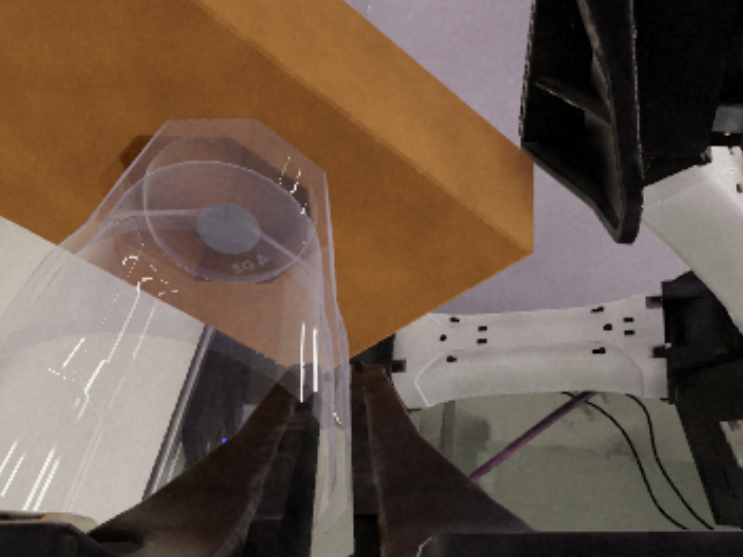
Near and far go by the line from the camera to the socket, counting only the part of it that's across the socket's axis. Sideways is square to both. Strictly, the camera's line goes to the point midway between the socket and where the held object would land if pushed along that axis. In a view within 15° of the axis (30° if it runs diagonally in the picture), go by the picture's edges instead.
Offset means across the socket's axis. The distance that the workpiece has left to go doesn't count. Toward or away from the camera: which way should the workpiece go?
Away from the camera
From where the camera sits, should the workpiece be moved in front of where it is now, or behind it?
behind
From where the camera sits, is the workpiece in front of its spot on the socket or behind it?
in front
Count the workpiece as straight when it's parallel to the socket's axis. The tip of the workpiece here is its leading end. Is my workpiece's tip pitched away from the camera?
Yes.
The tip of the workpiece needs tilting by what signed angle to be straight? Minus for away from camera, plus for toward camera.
+12°
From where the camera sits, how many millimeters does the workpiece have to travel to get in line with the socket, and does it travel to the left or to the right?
3.9 mm, to the left
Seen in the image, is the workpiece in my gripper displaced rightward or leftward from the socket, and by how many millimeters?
Rightward, 3.9 mm
